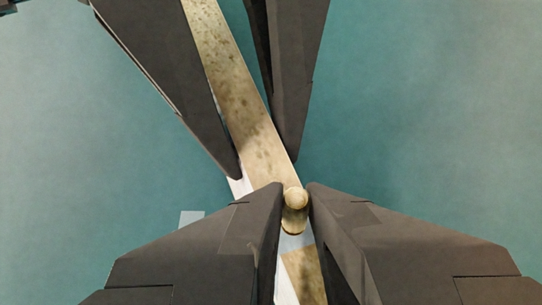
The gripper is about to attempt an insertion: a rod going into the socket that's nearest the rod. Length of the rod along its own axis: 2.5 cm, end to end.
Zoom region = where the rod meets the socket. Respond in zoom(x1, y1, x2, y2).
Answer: zoom(220, 130, 340, 250)
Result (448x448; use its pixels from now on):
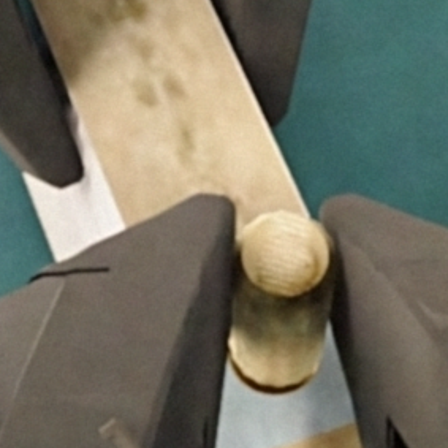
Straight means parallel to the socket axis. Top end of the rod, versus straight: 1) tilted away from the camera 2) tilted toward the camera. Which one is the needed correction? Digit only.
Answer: 1
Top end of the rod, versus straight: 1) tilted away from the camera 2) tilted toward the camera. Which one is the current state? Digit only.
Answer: 2
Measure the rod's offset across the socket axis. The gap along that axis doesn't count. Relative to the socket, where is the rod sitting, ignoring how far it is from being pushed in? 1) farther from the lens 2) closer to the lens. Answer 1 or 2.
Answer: 2
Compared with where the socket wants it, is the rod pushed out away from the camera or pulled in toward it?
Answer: Pulled in
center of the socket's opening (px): [274, 354]
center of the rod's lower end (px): [276, 345]
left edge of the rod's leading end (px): [230, 342]
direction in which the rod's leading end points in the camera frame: [0.01, 0.38, 0.92]
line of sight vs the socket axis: 27 degrees
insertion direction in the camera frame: [0.01, 0.57, 0.82]
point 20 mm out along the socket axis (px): [280, 238]
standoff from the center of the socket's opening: 5.3 mm
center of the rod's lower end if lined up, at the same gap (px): [275, 325]
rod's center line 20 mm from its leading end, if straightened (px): [283, 225]
